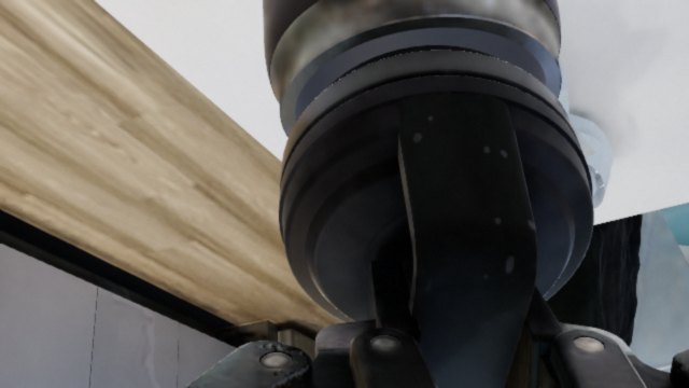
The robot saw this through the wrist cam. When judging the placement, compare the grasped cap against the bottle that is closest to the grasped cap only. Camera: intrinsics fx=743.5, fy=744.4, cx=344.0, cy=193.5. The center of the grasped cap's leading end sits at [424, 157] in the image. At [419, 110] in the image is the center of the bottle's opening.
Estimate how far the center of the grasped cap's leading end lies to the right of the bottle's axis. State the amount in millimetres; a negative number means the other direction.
-0.5
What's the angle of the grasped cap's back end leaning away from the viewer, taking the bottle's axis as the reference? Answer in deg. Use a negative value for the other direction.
-21
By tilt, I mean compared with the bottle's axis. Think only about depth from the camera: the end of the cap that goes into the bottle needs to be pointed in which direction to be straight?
Toward the camera
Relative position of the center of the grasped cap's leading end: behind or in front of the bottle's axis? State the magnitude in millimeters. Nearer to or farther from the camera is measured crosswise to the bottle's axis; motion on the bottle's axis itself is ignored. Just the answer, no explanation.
Behind, 0.3 mm
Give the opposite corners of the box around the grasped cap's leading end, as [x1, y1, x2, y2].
[297, 45, 553, 246]
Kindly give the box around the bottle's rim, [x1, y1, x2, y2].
[294, 27, 546, 172]
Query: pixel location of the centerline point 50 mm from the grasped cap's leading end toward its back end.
[446, 300]
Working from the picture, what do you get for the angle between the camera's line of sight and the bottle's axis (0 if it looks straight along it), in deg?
57°
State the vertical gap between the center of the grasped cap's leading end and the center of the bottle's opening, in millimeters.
15.0 mm
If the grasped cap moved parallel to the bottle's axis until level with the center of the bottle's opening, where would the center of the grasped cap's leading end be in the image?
[418, 111]
